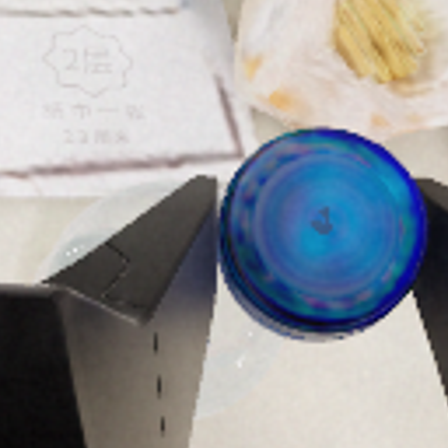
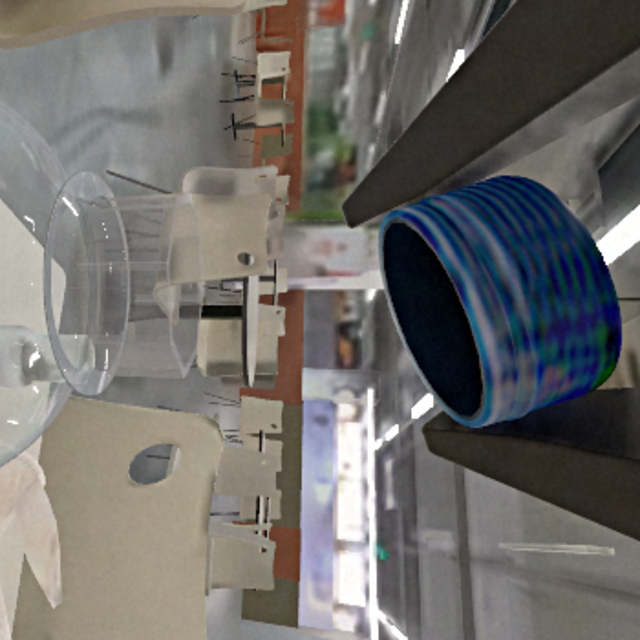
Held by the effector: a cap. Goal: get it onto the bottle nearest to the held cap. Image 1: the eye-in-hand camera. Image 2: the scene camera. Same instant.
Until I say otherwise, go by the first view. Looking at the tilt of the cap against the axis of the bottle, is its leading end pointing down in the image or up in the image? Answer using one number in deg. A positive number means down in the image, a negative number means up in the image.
+9

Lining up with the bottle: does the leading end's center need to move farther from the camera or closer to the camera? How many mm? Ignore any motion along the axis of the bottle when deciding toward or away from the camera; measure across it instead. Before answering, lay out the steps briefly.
The first view: leading end at [314, 246], bottle at [221, 293]
The second view: leading end at [423, 319], bottle at [187, 285]
Let g be the gap along the axis, d the offset away from the first view's camera, and s the offset downward in the first view
s ≈ -6.0 mm
In the first view it looks 16.1 mm out along the axis: 0.32 g + 0.94 d + 0.06 s = 16.1
In the second view it looks 33.7 mm out along the axis: 0.98 g + 0.03 d - 0.19 s = 33.7
Solving: g = 33.0 mm, d = 6.3 mm
Answer: closer, 6.3 mm

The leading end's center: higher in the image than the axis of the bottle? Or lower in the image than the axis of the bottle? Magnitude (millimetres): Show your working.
Leading end at [314, 246], bottle at [221, 293]
Gap along the axis ≈ 33.0 mm
Pushed straight on, it lands at [244, 261]
Its miss has a component of 28.3 px up in the image
Scale that way ≈ 4.69 px/mm
Offset = 28.3 / 4.69 = 6.0 mm
Answer: higher, 6.0 mm

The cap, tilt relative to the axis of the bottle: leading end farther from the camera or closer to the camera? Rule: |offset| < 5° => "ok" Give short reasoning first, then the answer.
Leading end at [314, 246]
10 mm back along its center line: [322, 232]
If it were straight, that would be at [343, 240]
The difference has a component of 17.6 px closer to the camera
At about 5.68 px/mm, that's 17.6 / 5.68 = 3.1 mm
Its back end leans asin(3.1 / 10) = 18° that way, so its leading end points farther from the camera
Answer: farther
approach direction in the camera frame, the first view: [-0.34, 0.22, 0.91]
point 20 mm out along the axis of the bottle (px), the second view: [331, 284]
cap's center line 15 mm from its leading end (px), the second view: [535, 283]
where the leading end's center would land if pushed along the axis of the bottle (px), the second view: [195, 317]

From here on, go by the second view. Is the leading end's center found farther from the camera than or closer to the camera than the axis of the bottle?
farther

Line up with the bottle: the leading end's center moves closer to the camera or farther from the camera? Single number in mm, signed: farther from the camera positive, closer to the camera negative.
-7.0
